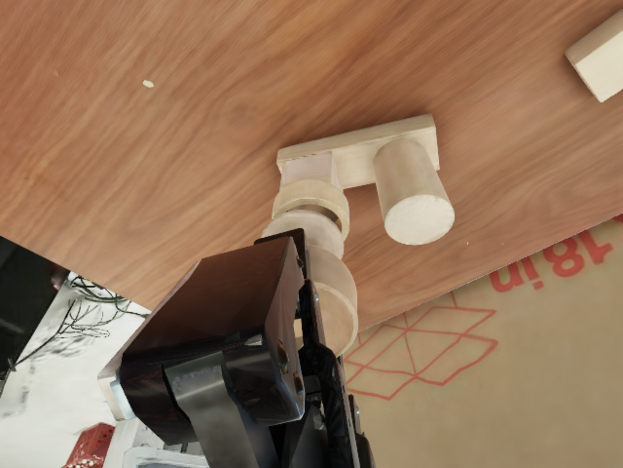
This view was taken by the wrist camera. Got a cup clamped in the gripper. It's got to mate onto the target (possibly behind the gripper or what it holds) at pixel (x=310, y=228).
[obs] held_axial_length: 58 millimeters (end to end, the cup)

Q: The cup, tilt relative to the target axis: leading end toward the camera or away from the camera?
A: away
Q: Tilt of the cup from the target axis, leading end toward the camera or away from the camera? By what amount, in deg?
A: 13° away
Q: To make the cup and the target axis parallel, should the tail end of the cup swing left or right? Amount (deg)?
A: 1° left
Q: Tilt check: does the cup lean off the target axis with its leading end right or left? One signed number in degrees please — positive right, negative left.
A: -1
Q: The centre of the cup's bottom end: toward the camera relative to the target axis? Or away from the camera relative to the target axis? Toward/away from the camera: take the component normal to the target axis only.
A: away
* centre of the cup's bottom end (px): (301, 244)
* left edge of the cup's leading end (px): (260, 243)
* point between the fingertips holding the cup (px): (299, 284)
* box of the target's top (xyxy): [270, 198, 349, 254]
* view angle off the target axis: 45°
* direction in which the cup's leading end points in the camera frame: [0.00, -0.54, 0.84]
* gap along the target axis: 9.9 mm
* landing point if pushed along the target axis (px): (302, 230)
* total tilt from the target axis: 13°
